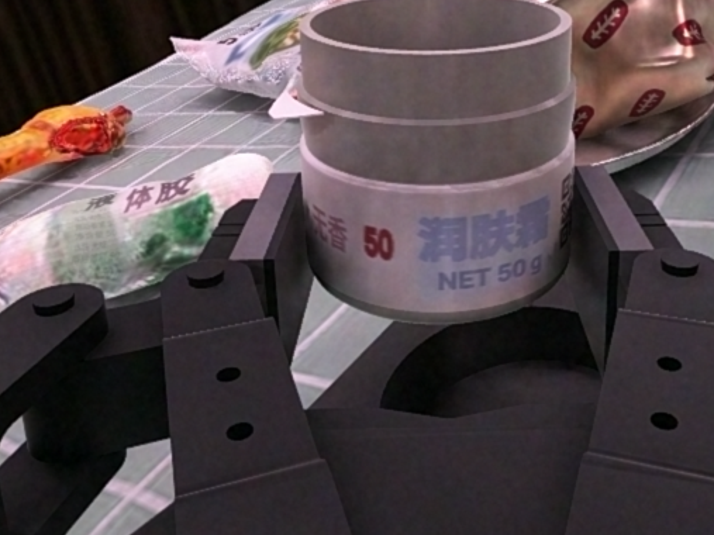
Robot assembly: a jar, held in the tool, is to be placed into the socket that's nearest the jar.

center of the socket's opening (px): (504, 384)
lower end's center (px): (438, 258)
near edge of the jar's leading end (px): (454, 331)
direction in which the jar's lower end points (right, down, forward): [0.02, 0.95, 0.30]
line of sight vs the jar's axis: 60°
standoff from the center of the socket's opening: 29.6 mm
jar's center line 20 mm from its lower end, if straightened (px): (412, 162)
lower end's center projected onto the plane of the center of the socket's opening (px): (473, 387)
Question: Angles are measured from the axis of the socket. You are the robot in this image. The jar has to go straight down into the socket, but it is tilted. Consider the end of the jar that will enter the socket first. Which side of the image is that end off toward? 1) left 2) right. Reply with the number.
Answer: 1
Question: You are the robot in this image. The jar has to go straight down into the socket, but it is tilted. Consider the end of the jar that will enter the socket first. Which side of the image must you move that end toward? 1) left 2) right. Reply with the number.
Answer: 2
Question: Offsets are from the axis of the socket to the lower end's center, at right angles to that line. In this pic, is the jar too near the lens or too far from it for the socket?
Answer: Too far
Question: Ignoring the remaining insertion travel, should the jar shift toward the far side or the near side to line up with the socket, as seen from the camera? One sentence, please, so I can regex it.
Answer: It should shift toward the near side.
